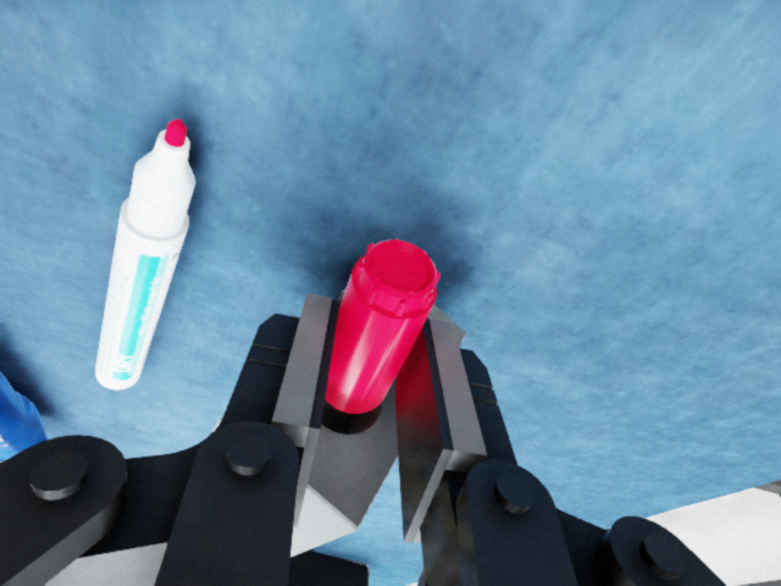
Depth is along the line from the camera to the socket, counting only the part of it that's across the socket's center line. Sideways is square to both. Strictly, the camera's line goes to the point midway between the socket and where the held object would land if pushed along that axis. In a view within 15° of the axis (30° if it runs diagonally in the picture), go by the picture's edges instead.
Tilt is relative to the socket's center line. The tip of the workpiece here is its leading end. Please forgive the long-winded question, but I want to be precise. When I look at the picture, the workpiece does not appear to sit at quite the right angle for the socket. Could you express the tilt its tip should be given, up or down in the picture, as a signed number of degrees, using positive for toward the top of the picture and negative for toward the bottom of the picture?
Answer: +12°

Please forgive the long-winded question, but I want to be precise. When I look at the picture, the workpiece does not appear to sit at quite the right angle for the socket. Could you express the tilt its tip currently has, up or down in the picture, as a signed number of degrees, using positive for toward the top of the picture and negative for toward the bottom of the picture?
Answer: -12°

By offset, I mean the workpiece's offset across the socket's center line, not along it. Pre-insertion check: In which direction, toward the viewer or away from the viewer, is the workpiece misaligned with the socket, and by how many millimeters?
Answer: Away from the viewer, 1.8 mm

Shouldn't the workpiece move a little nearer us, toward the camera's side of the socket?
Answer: Yes

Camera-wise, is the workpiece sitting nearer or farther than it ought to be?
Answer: farther

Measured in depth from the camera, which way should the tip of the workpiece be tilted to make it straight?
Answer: Toward the camera

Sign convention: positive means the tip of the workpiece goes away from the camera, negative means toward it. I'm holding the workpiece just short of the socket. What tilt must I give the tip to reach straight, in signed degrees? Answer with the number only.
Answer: -8
